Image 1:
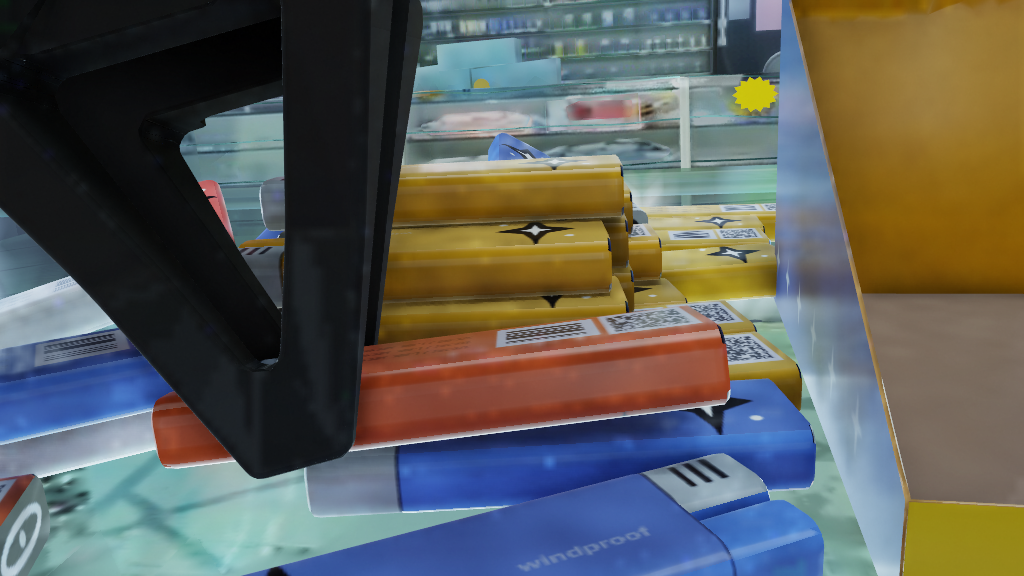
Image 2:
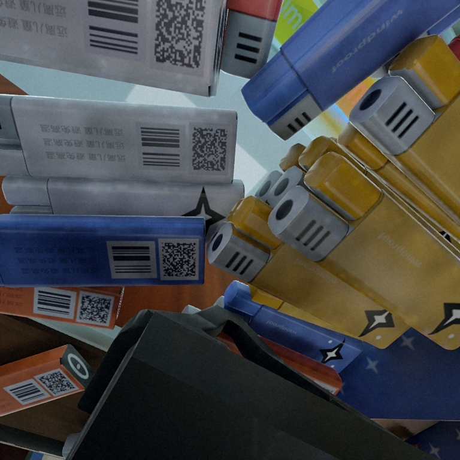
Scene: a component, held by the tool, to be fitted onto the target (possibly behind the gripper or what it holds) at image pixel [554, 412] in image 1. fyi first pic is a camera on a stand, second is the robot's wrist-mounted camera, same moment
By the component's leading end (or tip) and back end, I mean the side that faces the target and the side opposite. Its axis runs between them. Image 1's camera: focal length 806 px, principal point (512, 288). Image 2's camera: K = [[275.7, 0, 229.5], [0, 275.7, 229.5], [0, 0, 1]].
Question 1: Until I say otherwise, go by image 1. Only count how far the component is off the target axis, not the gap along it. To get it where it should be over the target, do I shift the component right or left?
right
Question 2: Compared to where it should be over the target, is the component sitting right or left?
left
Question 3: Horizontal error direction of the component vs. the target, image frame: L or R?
L
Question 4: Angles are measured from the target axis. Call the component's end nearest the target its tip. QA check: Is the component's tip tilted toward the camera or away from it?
The tip is tilted 9° toward the camera.
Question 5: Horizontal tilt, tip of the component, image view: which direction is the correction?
Left
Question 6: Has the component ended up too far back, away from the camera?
No
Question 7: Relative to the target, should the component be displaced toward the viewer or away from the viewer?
Away from the viewer
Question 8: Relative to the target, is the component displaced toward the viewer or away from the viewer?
Toward the viewer
